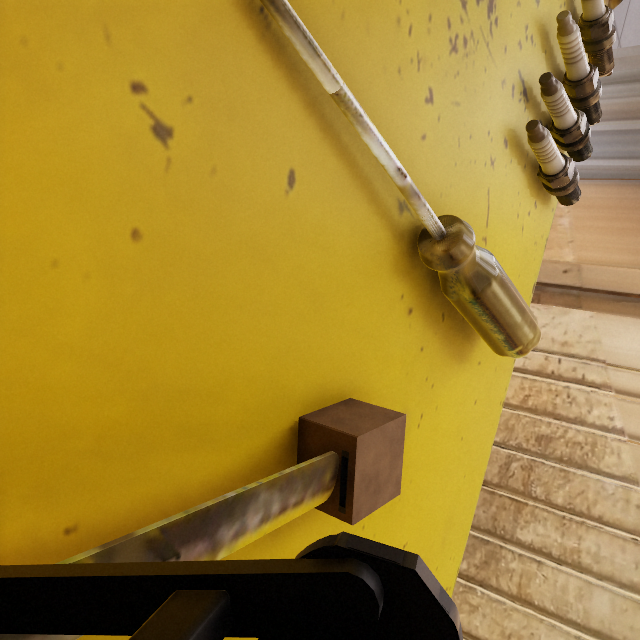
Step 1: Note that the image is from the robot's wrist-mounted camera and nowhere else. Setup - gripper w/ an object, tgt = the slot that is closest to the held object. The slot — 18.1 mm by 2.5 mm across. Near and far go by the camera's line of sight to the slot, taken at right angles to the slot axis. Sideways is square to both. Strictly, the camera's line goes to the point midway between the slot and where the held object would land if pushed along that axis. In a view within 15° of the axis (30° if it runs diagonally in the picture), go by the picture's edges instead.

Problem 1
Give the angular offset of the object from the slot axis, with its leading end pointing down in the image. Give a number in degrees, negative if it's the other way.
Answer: 1
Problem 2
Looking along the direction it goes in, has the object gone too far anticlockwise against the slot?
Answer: No
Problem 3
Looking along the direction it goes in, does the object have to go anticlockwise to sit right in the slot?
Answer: Yes
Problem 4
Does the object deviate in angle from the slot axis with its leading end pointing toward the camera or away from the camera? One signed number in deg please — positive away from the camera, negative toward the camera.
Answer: 12
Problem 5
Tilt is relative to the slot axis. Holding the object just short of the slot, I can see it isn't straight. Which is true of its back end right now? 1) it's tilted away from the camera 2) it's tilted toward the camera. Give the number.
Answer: 2
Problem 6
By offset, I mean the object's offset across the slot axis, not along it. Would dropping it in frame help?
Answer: Yes
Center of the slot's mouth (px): [343, 482]
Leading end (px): [335, 472]
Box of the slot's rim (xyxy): [339, 455, 347, 508]
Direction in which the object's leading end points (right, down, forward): [0.50, 0.00, 0.86]
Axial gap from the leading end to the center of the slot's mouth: 1 mm
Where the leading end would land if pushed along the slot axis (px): [337, 471]
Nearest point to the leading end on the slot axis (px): [341, 483]
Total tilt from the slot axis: 12°
